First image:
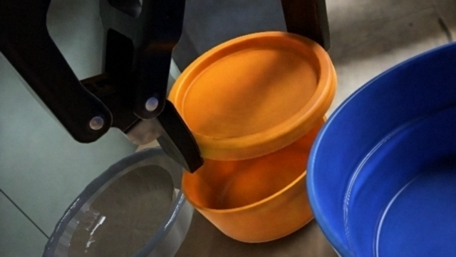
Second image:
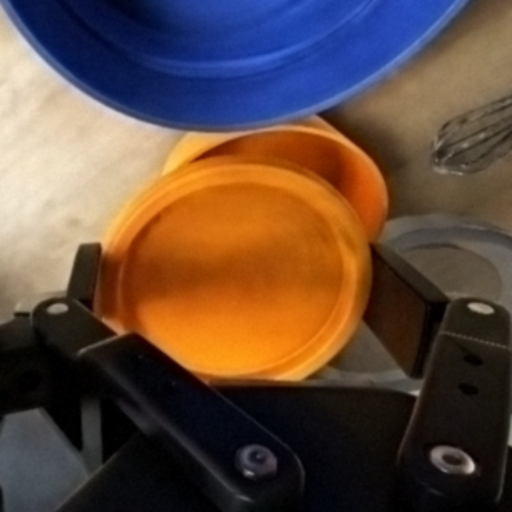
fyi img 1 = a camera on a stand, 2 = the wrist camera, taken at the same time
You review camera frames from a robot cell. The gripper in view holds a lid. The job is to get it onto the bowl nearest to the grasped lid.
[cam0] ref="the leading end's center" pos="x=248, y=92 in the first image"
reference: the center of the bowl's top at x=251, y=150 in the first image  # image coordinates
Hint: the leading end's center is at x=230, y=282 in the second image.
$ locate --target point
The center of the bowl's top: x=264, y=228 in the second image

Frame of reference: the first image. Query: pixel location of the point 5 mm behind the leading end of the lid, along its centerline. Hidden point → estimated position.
x=245, y=84

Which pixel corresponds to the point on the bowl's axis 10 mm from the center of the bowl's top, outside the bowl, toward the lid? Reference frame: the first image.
x=242, y=133

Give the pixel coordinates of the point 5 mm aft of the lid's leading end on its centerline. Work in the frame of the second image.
x=233, y=290

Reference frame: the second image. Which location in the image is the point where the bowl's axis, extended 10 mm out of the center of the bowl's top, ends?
x=270, y=248

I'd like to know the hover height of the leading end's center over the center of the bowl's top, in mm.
23.2 mm

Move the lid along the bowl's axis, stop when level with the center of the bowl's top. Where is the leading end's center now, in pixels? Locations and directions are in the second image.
x=221, y=232

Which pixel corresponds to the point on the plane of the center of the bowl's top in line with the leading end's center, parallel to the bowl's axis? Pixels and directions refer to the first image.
x=268, y=131

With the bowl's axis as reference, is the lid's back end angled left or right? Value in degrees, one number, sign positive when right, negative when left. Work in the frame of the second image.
6

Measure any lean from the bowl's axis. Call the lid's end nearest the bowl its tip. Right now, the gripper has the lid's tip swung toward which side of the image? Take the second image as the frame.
Left

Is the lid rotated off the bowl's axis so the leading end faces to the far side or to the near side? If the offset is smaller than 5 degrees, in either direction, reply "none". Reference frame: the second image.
far side

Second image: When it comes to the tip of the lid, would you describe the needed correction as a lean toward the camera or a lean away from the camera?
Toward

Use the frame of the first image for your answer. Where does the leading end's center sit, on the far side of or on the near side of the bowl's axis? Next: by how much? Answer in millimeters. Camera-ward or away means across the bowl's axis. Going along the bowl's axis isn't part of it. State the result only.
far side, 7.7 mm
